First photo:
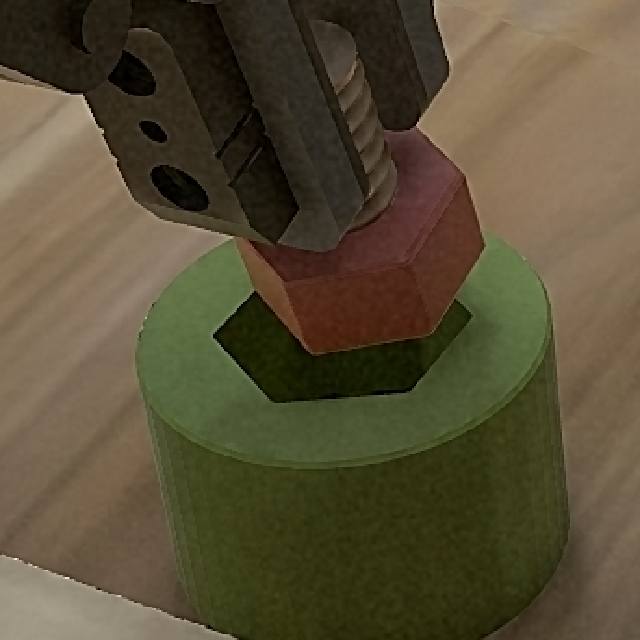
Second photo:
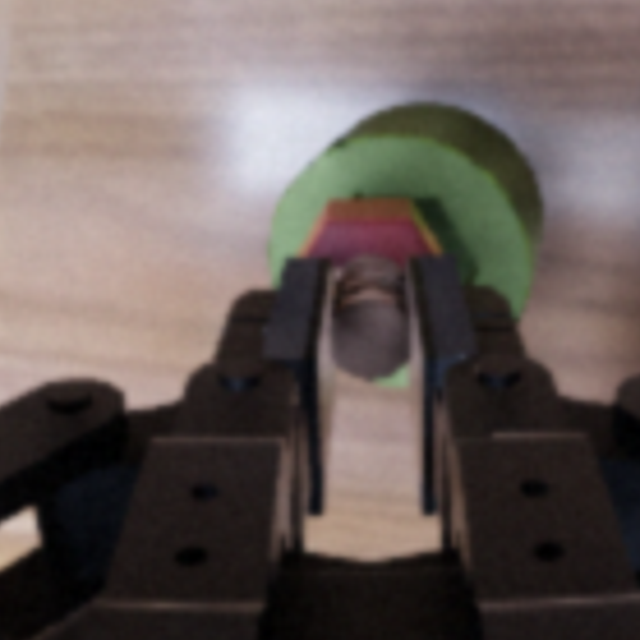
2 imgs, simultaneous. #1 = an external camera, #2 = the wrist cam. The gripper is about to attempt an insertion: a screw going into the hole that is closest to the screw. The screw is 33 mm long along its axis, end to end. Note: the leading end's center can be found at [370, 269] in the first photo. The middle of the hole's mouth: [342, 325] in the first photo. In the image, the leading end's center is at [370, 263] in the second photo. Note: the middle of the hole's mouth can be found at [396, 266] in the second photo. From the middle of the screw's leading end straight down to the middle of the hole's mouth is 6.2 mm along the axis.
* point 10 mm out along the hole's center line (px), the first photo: [331, 252]
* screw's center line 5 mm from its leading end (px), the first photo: [359, 239]
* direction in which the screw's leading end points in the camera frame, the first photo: [0.22, 0.69, 0.69]
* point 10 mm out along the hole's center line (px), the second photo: [383, 286]
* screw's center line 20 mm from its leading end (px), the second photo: [370, 309]
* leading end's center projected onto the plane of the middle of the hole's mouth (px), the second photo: [378, 251]
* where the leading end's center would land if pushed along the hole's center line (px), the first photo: [376, 315]

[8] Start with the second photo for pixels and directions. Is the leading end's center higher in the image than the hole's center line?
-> yes

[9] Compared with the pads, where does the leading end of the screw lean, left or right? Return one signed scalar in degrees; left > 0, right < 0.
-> 0

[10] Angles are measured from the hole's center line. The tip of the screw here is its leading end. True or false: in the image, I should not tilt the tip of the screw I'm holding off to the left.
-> True

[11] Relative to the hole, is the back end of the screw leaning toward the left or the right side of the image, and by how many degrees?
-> Toward the right side, 13 degrees

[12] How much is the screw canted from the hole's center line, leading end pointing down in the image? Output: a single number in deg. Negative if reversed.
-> -1

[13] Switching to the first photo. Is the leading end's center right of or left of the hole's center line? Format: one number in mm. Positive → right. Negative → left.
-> 3.9
